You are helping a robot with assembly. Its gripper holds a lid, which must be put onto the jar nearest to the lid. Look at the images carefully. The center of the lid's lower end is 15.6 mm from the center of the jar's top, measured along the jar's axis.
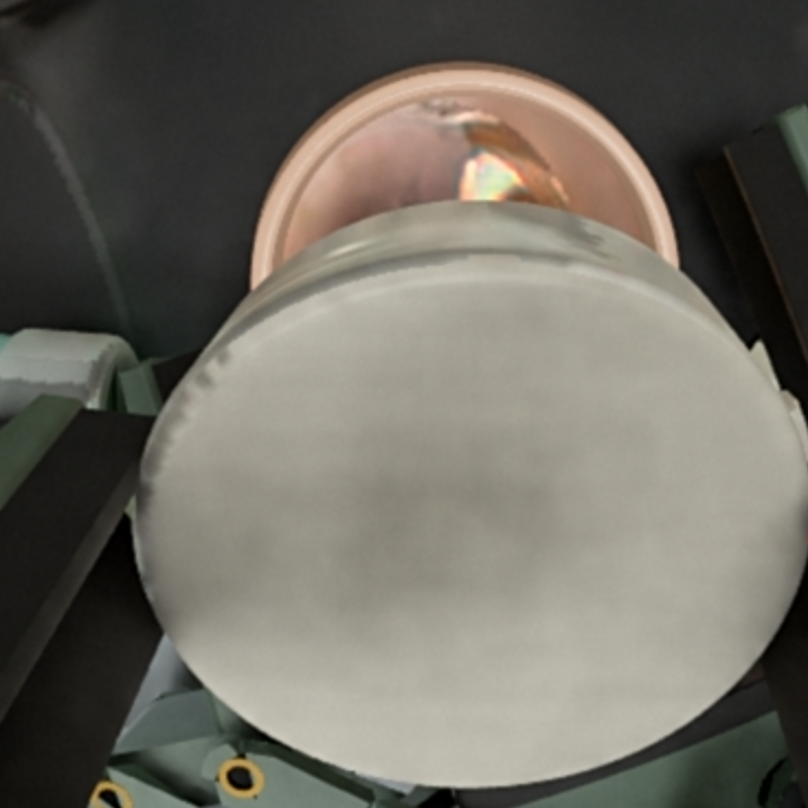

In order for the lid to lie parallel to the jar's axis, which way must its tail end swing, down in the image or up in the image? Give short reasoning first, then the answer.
Leading end at (472, 470)
10 mm back along its center line: (472, 530)
If it were straight, that would be at (475, 498)
The difference has a component of 33.9 px down in the image
At about 10.53 px/mm, that's 33.9 / 10.53 = 3.2 mm
Its tail end leans asin(3.2 / 10) = 19° that way, so its leading end points up in the image
Answer: Up
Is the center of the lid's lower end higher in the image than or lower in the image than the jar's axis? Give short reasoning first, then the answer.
Leading end at (472, 470), jar at (466, 285)
Gap along the axis ≈ 15.6 mm
Pushed straight on, it lands at (469, 436)
Its miss has a component of 151.0 px down in the image
Scale that way ≈ 8.66 px/mm
Offset = 151.0 / 8.66 = 17.4 mm
Answer: Lower
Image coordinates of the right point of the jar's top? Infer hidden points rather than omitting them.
(682, 281)
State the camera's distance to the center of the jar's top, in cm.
10.8 cm
